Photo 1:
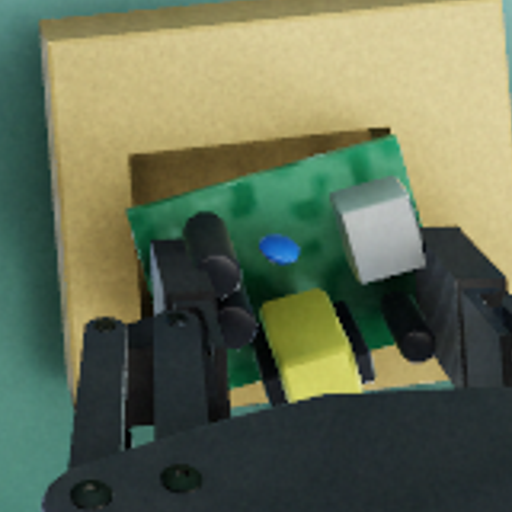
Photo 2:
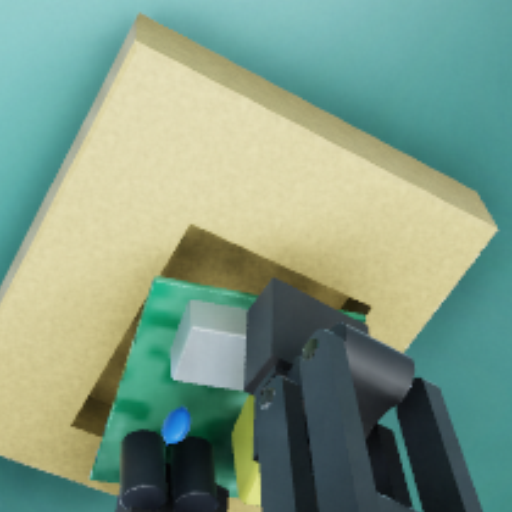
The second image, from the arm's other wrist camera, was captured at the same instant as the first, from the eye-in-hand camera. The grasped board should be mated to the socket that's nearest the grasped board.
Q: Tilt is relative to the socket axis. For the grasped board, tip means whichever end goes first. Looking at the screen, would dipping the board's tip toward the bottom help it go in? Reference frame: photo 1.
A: Yes
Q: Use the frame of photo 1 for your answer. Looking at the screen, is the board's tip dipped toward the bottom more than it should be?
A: No
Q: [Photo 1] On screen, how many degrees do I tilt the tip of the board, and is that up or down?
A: 5°, down
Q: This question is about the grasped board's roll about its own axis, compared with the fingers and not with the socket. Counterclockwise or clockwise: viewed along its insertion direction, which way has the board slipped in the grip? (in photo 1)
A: It has slipped counterclockwise in the grip.
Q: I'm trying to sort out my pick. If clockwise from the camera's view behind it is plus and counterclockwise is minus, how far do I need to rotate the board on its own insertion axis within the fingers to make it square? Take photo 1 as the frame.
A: 13°
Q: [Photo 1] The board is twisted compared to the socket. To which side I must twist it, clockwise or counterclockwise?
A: Clockwise
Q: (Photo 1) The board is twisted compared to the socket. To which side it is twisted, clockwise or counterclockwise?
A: Counterclockwise
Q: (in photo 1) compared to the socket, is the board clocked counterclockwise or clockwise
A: counterclockwise
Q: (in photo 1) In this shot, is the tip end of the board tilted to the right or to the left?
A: It's tilted to the right.
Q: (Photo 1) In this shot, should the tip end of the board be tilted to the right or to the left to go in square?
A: It should be tilted to the left.
